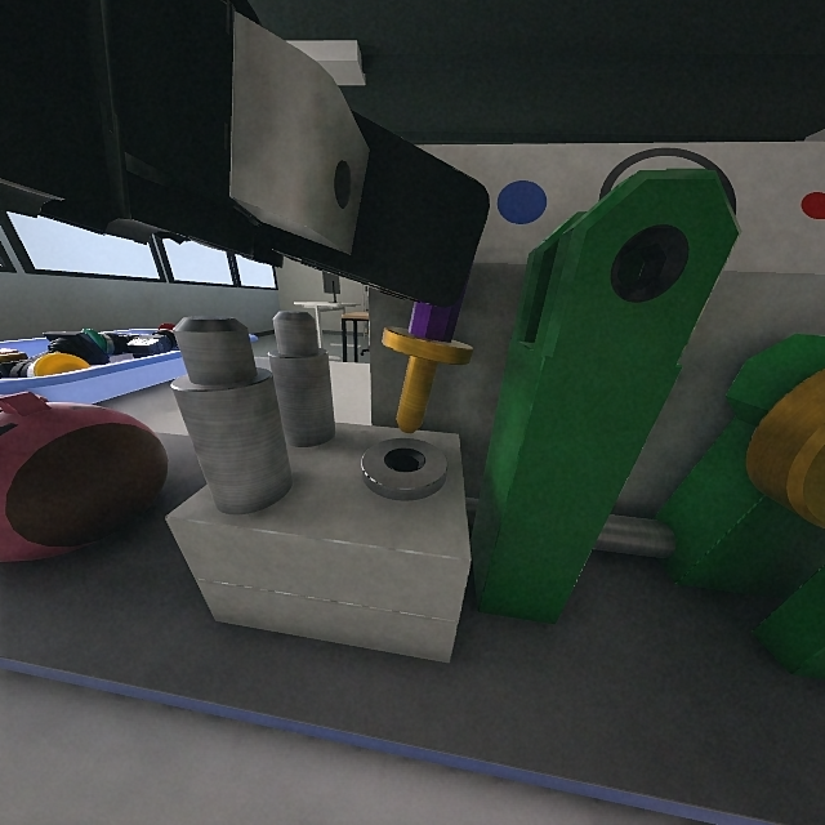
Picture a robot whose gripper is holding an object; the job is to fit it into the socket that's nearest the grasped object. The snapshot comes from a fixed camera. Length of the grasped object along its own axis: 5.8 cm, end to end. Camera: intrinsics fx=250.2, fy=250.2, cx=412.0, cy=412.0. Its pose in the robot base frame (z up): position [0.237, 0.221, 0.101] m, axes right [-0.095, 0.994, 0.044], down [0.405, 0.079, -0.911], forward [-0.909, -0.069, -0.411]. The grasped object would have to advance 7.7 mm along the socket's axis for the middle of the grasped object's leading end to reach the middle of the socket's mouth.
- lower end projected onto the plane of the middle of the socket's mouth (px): (406, 451)
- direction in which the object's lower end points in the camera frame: [-0.22, 0.90, 0.37]
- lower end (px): (407, 429)

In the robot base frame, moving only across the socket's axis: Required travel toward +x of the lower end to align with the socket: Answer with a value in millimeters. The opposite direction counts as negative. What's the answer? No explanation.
4.5

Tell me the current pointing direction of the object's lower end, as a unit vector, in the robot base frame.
[0.05, -0.17, -0.98]

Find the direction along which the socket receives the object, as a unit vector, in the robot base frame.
[0.00, 0.00, -1.00]
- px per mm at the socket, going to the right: 3.3
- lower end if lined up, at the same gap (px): (405, 437)

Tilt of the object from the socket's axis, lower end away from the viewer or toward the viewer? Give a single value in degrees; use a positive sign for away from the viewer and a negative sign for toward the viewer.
-2

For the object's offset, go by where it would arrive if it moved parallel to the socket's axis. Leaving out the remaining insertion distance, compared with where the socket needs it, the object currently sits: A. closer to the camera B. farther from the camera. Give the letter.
B
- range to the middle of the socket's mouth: 7.7 cm

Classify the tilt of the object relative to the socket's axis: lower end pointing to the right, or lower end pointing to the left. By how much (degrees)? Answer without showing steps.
10° left

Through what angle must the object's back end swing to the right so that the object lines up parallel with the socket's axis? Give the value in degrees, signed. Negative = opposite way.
-10
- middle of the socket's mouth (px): (404, 459)
